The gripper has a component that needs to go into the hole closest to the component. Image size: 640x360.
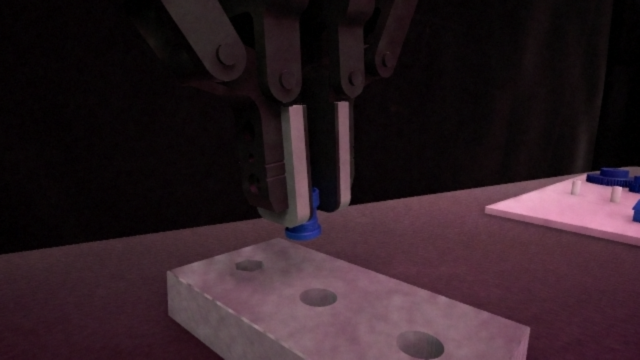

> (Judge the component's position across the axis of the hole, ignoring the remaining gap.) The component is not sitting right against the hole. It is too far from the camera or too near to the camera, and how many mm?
Too near to the camera, by 2.8 mm.

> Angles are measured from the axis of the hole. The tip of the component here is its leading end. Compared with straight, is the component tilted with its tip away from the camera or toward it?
It's tilted with its tip away from the camera.

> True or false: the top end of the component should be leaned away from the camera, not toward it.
True

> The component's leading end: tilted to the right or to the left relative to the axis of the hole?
right

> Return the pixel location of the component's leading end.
(303, 233)

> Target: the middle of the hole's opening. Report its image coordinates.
(318, 297)

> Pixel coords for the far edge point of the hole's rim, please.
(318, 288)

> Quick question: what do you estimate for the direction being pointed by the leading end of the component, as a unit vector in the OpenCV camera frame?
[0.06, 0.97, 0.24]

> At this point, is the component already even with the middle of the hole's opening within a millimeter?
no

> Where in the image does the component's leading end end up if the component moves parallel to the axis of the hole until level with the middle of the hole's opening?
(301, 300)
